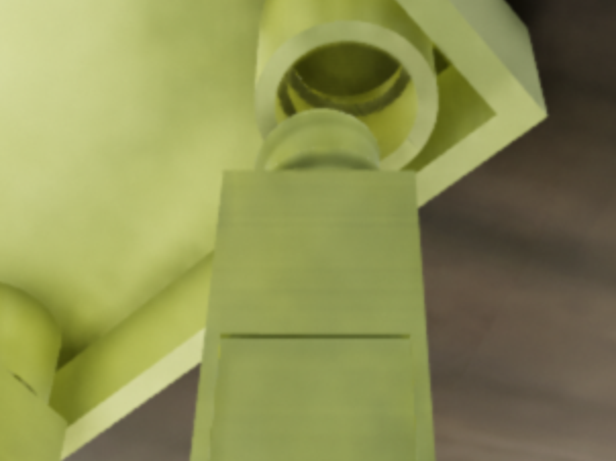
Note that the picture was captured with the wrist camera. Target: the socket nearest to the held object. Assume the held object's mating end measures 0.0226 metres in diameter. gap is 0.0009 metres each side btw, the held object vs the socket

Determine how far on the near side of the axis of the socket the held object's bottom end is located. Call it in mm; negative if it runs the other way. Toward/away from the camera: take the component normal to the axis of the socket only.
-9
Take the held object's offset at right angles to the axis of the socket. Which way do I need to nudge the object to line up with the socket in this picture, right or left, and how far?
Right, 4 mm
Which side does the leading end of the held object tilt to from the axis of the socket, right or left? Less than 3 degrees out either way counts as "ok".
ok
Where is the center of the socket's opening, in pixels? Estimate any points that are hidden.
(346, 108)
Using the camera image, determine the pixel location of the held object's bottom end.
(322, 156)
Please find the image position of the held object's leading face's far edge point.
(323, 203)
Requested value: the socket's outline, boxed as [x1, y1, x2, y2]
[274, 41, 417, 169]
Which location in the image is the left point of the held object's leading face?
(264, 156)
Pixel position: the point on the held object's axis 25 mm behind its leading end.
(320, 244)
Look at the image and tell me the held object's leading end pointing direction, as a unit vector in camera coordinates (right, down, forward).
[0.01, -0.77, 0.64]
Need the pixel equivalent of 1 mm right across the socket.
5.8
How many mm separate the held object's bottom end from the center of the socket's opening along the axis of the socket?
1 mm
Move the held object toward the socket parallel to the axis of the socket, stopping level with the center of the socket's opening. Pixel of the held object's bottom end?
(322, 153)
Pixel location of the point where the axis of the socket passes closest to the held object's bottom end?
(346, 110)
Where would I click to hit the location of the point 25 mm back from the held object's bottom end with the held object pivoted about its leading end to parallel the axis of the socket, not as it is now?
(322, 244)
